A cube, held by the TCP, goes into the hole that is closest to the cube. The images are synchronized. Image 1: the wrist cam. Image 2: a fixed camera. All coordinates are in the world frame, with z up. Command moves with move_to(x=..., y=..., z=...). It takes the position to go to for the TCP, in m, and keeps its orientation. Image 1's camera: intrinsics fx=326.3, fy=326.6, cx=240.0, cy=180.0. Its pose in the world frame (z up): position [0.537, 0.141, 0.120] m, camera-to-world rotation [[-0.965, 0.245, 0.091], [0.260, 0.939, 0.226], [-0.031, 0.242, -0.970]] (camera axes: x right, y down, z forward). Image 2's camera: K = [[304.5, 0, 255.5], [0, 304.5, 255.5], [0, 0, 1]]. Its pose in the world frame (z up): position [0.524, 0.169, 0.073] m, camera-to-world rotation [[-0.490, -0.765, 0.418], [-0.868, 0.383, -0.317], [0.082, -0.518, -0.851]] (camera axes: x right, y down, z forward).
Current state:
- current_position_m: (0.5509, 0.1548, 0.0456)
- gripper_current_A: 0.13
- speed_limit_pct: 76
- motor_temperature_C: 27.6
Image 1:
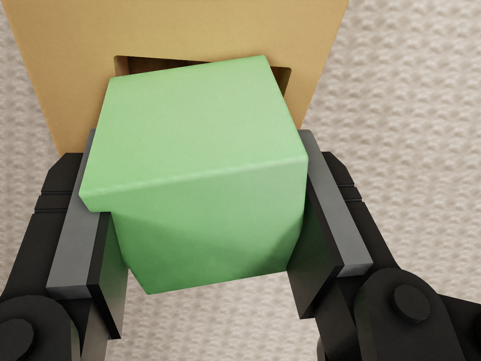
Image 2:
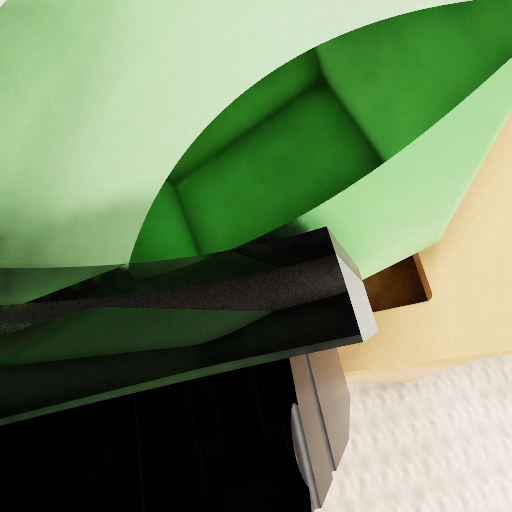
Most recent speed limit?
76%
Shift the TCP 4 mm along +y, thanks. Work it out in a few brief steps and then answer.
Now at (0.5509, 0.1548, 0.0456)
Move by (0.0000, 0.0040, 0.0000)
x: 0.5509 + 0.0000 = 0.5509
y: 0.1548 + 0.0040 = 0.1588
z: 0.0456 + 0.0000 = 0.0456
=> move_to(x=0.5509, y=0.1588, z=0.0456)
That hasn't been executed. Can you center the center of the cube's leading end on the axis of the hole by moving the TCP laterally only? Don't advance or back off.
move_to(x=0.5514, y=0.1565, z=0.0443)
